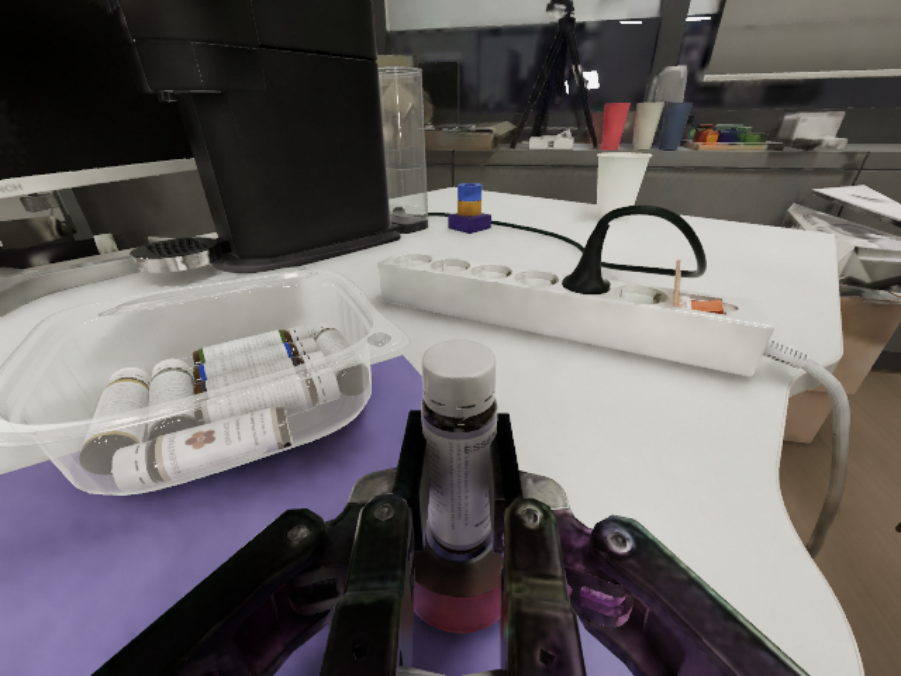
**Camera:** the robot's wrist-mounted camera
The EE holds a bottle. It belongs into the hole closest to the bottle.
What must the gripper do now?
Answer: Move the bottle 2 mm farther from the camera. Then guide it straight in.

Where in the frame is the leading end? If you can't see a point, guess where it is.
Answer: [460, 526]

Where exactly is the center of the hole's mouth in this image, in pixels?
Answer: [459, 526]

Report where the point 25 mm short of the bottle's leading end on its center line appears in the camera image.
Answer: [459, 481]

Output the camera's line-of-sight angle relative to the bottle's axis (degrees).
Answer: 34

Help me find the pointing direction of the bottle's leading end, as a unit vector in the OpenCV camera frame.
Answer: [0.02, 0.87, 0.49]

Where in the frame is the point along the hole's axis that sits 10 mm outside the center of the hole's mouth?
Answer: [460, 509]

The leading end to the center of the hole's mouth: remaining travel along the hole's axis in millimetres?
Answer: 2 mm

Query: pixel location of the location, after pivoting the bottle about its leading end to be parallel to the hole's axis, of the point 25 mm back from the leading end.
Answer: [460, 481]

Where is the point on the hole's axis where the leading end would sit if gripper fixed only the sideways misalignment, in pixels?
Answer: [459, 522]

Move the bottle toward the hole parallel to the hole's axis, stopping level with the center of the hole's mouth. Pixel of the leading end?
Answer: [460, 530]
